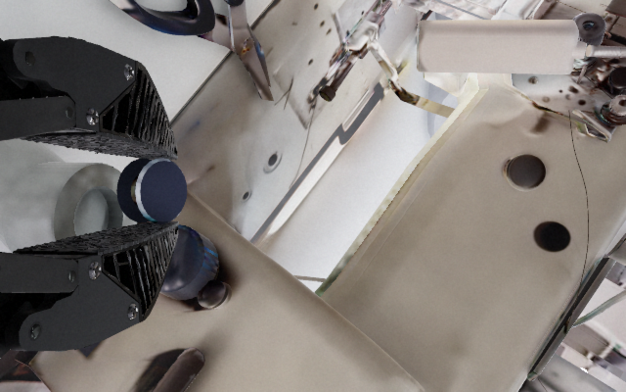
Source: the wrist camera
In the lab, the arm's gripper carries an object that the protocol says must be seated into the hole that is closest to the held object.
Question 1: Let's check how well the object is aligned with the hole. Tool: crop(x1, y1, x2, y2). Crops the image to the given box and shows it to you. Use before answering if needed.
crop(40, 110, 230, 300)
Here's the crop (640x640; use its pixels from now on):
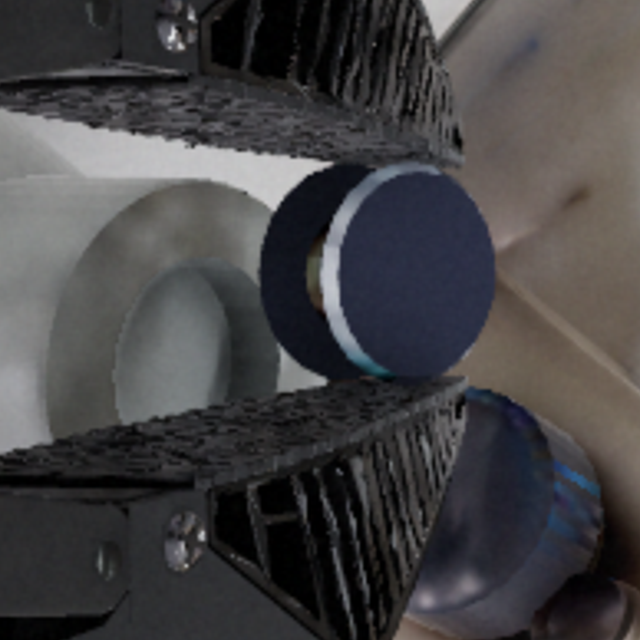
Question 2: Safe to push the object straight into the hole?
Not yet. Tilt the object's back end 11° farther from the camera, pivoting on its leading end. Move the object 1.24 cm down in the image and 0.16 cm closer to the camera. Then slide it straight in.
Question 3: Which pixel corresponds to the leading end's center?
[343, 271]
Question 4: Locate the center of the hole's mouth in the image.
[202, 367]
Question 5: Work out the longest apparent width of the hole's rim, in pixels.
224
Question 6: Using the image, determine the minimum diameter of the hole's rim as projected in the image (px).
165
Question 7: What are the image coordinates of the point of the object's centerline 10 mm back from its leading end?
[401, 274]
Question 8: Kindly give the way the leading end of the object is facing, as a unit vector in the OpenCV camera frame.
[-0.85, -0.03, 0.52]
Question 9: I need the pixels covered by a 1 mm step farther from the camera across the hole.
6.2
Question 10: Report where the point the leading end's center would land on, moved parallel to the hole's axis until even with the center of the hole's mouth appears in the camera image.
[218, 267]
